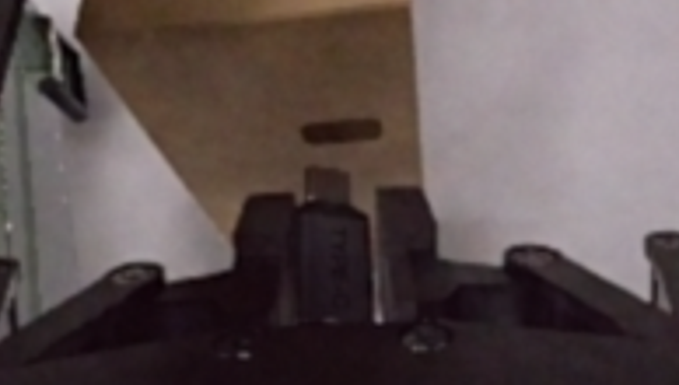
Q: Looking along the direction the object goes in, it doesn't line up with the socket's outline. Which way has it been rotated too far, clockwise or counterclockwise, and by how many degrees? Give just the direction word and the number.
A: clockwise 32

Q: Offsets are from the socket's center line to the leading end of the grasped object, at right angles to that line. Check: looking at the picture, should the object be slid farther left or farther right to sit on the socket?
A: Farther right

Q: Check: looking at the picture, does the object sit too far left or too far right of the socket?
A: Too far left
